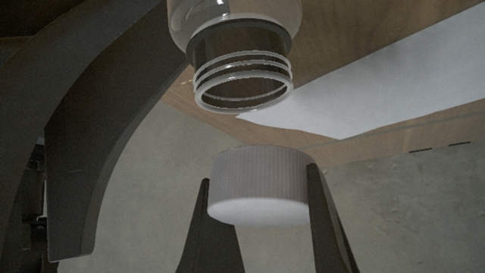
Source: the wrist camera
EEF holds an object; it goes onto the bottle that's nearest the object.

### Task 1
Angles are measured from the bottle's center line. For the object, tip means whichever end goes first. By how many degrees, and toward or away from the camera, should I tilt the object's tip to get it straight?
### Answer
12 degrees, toward the camera.

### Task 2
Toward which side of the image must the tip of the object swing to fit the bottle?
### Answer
Left

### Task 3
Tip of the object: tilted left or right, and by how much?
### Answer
Right by 8°

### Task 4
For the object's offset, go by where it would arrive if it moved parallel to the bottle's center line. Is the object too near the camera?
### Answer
No

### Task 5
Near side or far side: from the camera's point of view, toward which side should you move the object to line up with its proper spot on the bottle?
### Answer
Near side

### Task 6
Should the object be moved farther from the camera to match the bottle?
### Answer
No

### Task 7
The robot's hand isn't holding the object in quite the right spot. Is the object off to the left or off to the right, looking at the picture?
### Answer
It's off to the right.

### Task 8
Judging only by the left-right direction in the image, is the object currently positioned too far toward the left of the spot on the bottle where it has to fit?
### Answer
No

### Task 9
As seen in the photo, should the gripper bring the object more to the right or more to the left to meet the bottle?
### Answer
It should bring it more to the left.
